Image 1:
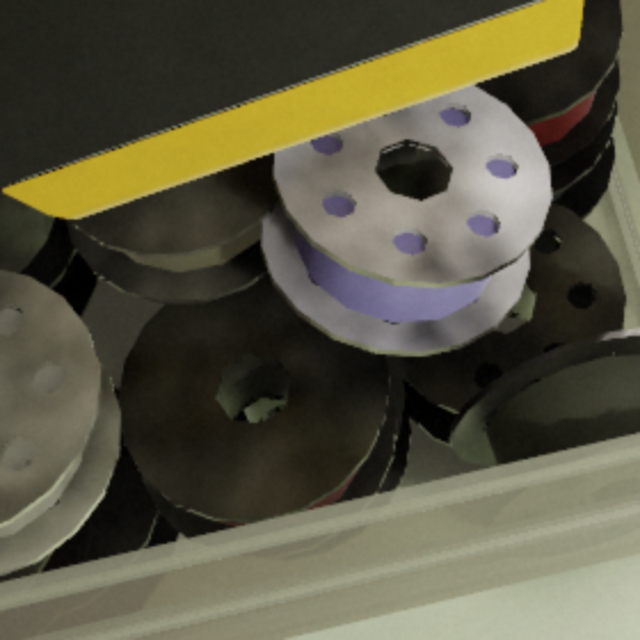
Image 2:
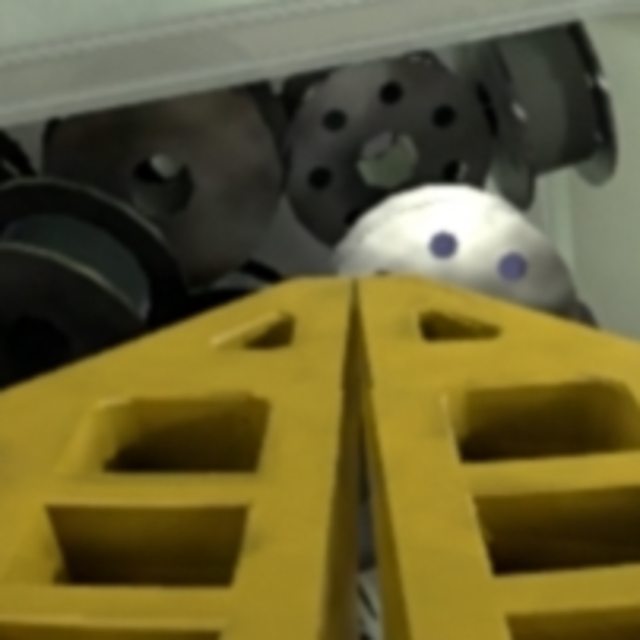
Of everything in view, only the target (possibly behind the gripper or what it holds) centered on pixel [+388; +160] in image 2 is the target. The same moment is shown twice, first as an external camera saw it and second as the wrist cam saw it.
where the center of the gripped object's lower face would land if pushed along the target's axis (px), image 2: (401, 235)
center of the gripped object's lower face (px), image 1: (395, 243)
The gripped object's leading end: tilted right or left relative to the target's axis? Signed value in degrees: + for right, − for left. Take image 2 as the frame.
10.0
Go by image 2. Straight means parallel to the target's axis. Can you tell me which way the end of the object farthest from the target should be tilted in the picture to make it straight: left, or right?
Right
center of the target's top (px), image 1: (501, 300)
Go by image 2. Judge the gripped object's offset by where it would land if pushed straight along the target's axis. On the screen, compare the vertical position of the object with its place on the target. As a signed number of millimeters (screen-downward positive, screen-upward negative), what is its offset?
+8.1 mm
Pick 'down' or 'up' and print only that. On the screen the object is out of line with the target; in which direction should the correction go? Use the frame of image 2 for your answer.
up
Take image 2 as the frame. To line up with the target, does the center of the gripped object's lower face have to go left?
yes
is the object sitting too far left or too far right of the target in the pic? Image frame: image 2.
too far right
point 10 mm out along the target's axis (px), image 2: (415, 199)
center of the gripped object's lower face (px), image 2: (443, 301)
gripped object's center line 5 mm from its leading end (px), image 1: (405, 202)
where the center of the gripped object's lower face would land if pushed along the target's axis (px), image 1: (407, 325)
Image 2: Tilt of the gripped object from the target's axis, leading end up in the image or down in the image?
down
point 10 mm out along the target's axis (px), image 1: (499, 245)
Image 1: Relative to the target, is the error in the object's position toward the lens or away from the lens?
Toward the lens
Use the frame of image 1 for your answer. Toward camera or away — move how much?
1.4 mm away from the camera.
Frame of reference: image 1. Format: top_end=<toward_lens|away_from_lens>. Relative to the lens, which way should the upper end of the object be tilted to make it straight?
top_end=toward_lens
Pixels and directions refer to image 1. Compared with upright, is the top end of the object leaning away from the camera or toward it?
away
